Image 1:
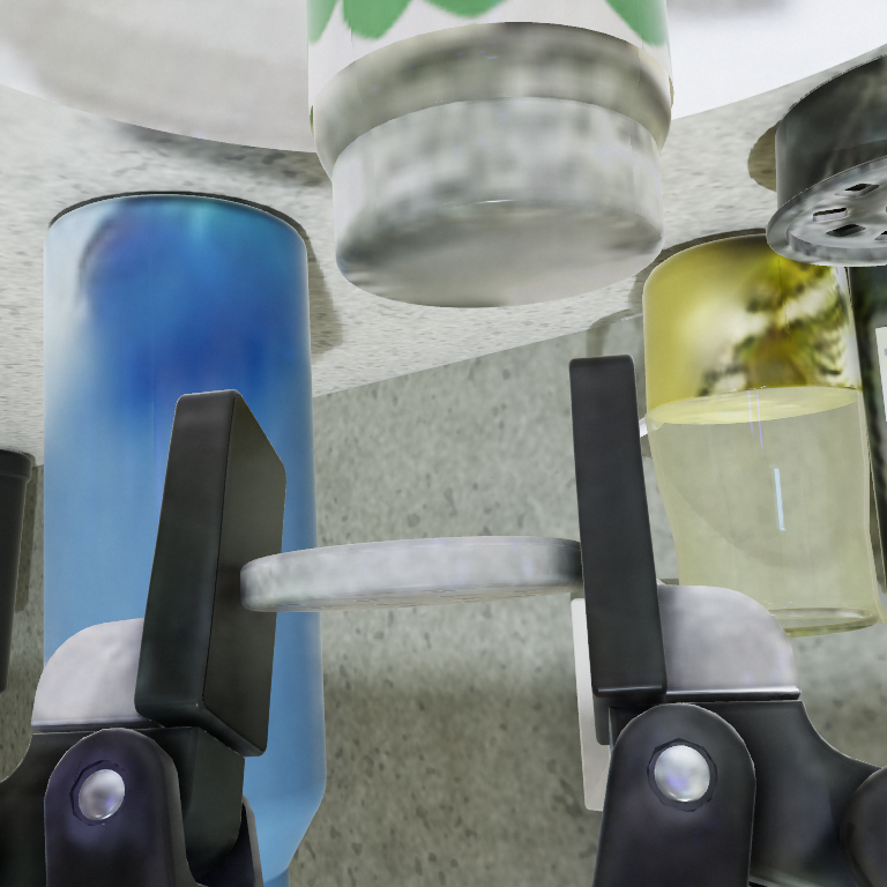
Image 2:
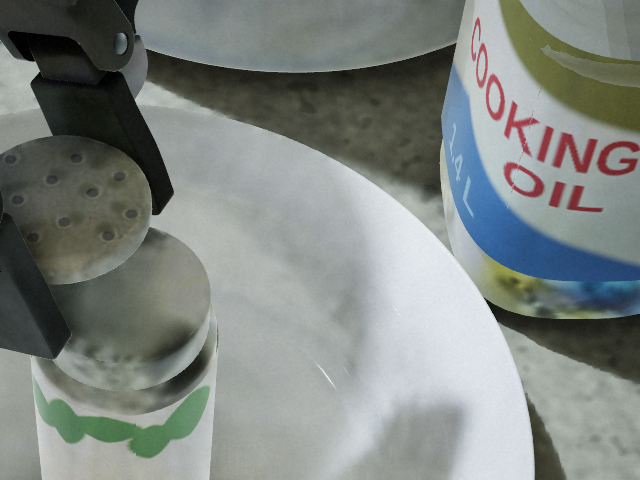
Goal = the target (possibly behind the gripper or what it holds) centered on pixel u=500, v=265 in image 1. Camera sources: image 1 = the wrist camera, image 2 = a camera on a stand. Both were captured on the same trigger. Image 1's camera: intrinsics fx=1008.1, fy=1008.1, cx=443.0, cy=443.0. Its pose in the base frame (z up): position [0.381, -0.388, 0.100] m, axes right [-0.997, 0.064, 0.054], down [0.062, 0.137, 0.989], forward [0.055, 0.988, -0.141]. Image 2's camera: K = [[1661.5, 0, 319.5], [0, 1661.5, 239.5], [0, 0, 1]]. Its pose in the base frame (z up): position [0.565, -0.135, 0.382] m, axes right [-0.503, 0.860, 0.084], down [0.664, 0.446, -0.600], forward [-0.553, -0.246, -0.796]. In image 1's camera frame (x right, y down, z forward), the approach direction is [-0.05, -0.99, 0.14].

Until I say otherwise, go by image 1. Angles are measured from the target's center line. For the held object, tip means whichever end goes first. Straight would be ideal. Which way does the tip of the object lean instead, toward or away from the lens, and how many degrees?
Away from the lens, 3.2°

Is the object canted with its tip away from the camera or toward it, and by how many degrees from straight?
Tip away from the camera, 3.2°

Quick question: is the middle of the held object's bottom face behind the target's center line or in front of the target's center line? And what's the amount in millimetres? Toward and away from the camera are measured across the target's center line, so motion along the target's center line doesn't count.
In front, 7.3 mm
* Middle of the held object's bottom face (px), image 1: [414, 556]
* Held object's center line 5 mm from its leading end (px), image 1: [417, 600]
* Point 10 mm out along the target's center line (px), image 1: [505, 343]
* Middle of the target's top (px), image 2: [123, 290]
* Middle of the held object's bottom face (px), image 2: [61, 215]
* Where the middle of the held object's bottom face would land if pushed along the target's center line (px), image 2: [67, 309]
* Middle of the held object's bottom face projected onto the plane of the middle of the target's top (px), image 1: [399, 252]

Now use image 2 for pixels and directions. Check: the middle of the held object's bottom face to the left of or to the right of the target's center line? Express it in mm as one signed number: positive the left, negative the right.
13.3
